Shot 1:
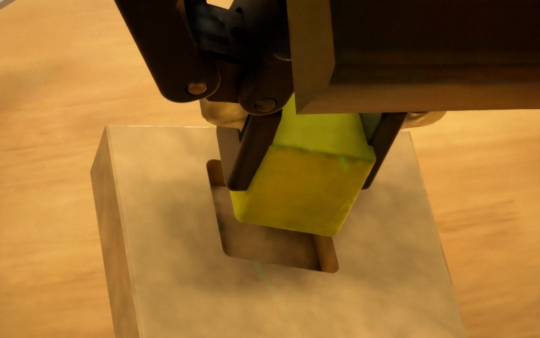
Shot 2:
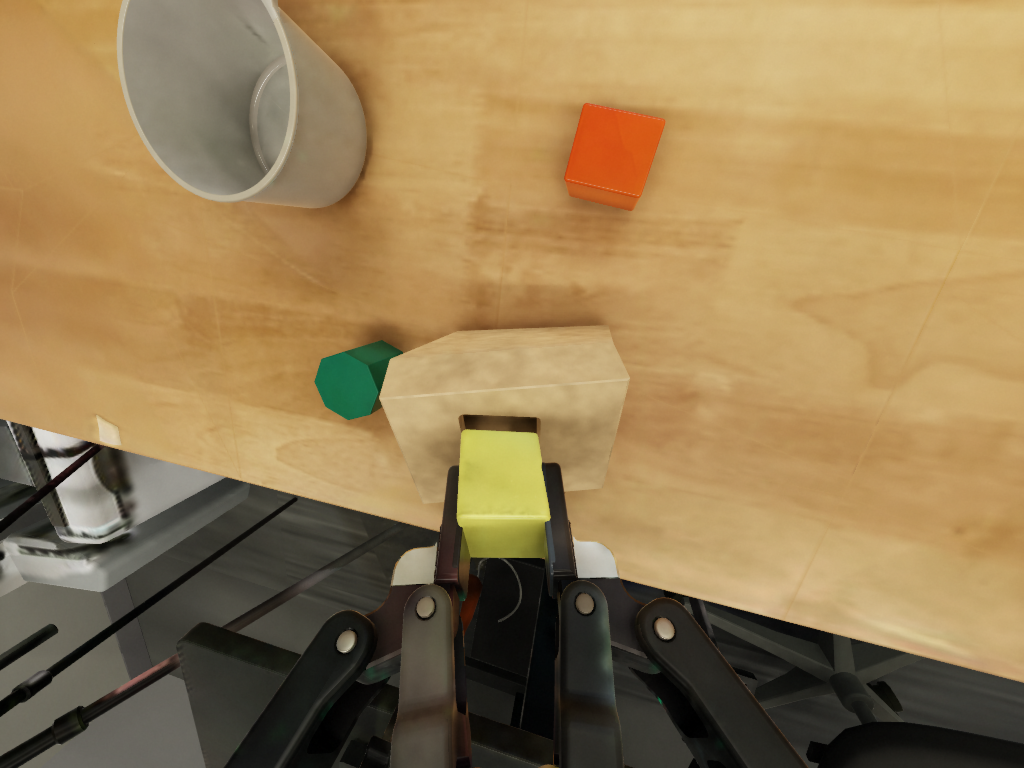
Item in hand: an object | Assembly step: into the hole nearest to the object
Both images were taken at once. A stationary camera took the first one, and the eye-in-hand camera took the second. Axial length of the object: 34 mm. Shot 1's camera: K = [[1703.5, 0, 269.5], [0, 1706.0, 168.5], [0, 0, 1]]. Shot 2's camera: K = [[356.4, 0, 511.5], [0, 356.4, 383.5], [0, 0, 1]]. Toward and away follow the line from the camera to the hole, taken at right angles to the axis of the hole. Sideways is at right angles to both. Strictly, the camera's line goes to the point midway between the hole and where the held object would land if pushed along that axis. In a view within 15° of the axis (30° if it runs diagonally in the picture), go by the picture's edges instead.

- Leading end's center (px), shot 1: [277, 187]
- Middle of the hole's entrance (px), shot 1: [272, 215]
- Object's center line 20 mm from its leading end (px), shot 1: [297, 142]
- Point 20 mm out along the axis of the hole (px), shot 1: [292, 173]
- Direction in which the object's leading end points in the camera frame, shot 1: [-0.26, 0.59, 0.77]
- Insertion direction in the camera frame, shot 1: [-0.27, 0.58, 0.77]
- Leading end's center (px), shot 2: [502, 454]
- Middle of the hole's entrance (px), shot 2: [502, 442]
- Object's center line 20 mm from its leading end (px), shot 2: [504, 500]
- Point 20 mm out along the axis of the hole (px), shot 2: [504, 484]
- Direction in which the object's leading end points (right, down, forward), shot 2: [-0.06, -0.67, 0.74]
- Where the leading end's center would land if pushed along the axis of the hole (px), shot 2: [501, 436]
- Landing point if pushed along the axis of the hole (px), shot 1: [268, 205]
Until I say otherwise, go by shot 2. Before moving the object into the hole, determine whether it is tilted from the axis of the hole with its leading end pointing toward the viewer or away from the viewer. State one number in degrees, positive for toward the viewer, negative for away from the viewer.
-1
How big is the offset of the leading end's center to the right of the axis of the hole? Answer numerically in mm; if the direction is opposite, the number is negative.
0
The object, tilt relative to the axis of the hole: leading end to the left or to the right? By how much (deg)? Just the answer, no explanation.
1 degree right
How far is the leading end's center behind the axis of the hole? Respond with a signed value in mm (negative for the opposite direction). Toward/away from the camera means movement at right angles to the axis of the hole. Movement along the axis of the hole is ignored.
-3
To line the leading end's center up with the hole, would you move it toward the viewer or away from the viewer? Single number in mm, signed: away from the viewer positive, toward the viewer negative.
+3
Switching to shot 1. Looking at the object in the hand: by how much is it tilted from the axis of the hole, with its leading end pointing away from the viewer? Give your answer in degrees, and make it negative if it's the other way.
0
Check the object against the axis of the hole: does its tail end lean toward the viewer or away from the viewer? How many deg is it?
0 degrees
